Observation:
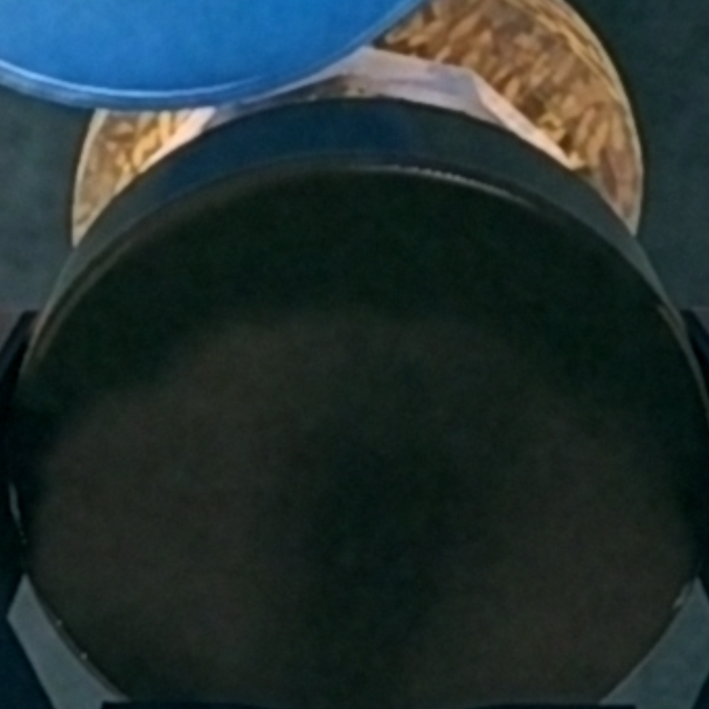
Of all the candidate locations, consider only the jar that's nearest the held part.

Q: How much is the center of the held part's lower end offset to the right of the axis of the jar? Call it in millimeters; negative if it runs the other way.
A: 0
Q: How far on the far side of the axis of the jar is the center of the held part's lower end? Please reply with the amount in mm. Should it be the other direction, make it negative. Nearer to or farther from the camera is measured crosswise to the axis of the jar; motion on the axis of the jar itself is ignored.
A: 0
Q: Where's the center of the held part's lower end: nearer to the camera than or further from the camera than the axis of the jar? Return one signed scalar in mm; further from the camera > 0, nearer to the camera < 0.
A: 0
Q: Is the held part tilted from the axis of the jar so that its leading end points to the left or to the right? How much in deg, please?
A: 0°
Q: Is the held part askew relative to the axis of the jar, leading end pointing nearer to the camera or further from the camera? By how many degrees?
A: 3° nearer
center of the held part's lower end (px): (356, 395)
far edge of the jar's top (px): (362, 554)
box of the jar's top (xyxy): [104, 78, 614, 552]
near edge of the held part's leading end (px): (349, 92)
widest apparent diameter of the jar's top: 512 px
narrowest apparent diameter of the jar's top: 473 px
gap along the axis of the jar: 16 mm
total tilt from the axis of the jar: 3°
